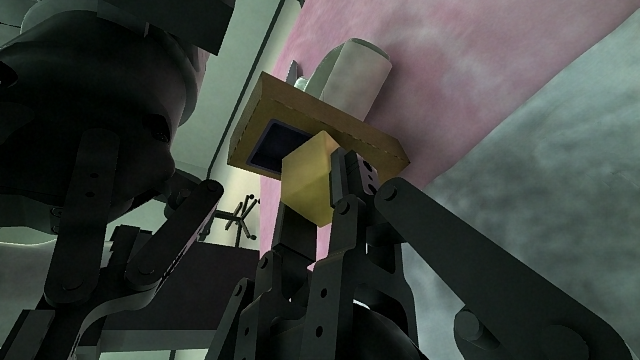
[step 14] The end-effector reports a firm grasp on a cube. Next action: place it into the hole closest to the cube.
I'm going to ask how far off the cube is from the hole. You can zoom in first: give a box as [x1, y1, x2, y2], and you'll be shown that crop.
[180, 10, 400, 230]
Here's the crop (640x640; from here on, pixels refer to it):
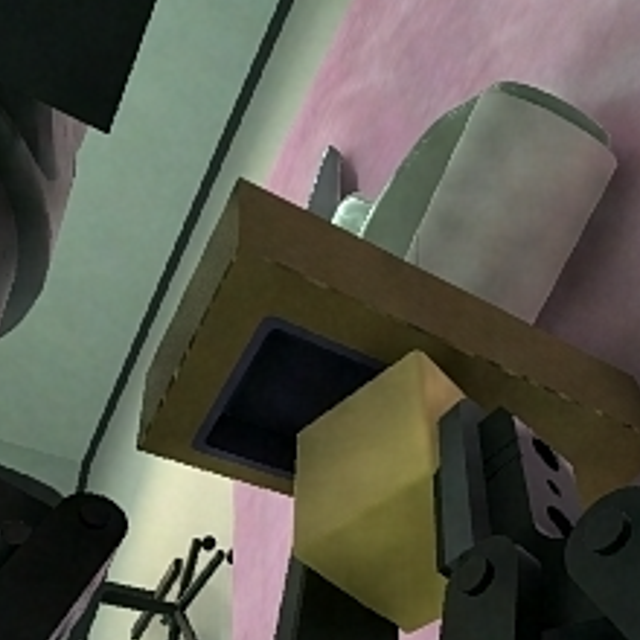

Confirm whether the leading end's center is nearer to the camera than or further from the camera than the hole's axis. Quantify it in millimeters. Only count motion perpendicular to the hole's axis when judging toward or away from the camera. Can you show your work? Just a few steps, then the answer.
Leading end at (407, 438), hole at (312, 417)
Gap along the axis ≈ 6.2 mm
Pushed straight in, it lands at (402, 418)
Its miss has a component of 14.3 px further from the camera
Scale that way ≈ 3.68 px/mm
Offset = 14.3 / 3.68 = 3.9 mm
Answer: 3.9 mm further

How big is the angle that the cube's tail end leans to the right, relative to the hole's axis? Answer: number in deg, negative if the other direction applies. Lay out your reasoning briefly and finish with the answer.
Leading end at (407, 438)
30 mm back along its center line: (415, 548)
If it were straight, that would be at (431, 554)
The difference has a component of 15.5 px to the left
At about 5.73 px/mm, that's 15.5 / 5.73 = 2.7 mm
Its tail end leans asin(2.7 / 30) = 5° that way, so its leading end points to the right
Answer: -5

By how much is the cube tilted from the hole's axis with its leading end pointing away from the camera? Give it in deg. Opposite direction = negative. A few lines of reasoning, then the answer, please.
If it were straight, the cube would be seen about 44° from end-on
It's seen about 40° from end-on
Its tail end leans 44 - 40 = 4° nearer to the camera, so its leading end points further from the camera
Answer: 4

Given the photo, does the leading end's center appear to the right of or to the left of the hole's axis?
Right

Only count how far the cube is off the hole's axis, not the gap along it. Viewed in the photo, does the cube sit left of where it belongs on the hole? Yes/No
No

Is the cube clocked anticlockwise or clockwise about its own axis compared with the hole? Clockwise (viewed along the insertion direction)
Clockwise

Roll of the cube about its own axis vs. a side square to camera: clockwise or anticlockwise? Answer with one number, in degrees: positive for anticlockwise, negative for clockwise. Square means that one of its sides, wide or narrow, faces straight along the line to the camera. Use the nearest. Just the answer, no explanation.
36

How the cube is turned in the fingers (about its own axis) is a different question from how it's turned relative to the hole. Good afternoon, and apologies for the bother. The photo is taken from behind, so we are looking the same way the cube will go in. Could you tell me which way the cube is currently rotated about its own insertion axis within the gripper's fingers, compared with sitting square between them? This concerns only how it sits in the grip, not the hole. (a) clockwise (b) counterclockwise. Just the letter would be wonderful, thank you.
a

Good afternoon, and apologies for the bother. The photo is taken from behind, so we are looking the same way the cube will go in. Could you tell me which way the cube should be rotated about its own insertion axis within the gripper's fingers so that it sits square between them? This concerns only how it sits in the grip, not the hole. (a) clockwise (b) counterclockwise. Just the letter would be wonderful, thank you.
b
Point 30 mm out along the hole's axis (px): (322, 529)
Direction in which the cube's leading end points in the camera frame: [-0.05, -0.69, 0.72]
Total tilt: 7 degrees
